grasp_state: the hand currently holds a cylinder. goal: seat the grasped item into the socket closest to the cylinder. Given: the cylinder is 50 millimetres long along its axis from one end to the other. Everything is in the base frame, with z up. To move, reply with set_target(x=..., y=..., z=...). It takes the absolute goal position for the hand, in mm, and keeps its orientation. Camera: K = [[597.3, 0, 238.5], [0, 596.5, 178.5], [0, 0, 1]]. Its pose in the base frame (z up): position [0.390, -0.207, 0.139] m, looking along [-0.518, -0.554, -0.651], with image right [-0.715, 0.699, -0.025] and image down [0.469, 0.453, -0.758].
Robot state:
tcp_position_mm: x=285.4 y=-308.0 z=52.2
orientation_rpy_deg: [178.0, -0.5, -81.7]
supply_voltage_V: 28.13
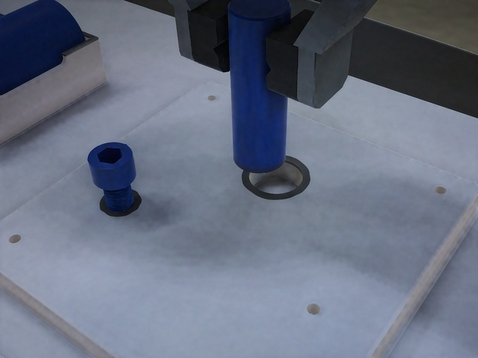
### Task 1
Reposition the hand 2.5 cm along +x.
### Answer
set_target(x=310.4, y=-308.0, z=52.2)

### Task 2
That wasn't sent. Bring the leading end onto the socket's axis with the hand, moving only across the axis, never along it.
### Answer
set_target(x=281.1, y=-304.9, z=52.2)

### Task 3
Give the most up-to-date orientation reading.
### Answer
[178.0, -0.5, -81.7]
